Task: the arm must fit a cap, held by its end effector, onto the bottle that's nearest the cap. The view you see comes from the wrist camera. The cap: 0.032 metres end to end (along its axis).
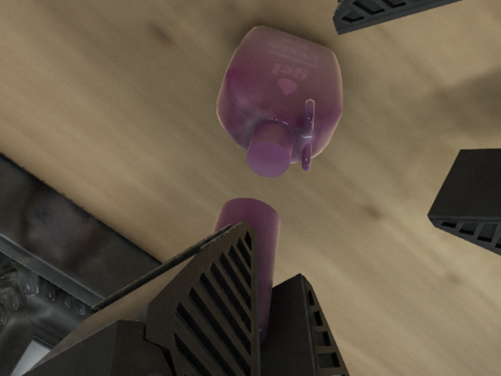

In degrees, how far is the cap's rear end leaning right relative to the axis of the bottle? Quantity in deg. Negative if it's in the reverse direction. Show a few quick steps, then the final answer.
Leading end at (250, 216)
10 mm back along its center line: (242, 249)
If it were straight, that would be at (243, 245)
The difference has a component of 0.4 px left
At about 4.34 px/mm, that's 0.4 / 4.34 = 0.1 mm
Its rear end leans asin(0.1 / 10) = 1° that way, so its leading end points right
Final answer: -1
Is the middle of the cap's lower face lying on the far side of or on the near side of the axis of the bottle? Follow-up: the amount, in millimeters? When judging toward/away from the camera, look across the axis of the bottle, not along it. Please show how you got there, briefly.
Leading end at (250, 216), bottle at (268, 159)
Gap along the axis ≈ 16.1 mm
Pushed straight on, it lands at (258, 177)
Its miss has a component of 19.0 px to the far side
Scale that way ≈ 3.04 px/mm
Offset = 19.0 / 3.04 = 6.2 mm
Final answer: Far side, 6.2 mm
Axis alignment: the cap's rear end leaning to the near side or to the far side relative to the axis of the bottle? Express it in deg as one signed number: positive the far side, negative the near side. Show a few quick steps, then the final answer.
If it were straight, the cap would be seen about 42° from end-on
It's seen about 51° from end-on
Its rear end leans 51 - 42 = 9° to the far side, so its leading end points to the near side
Final answer: 9
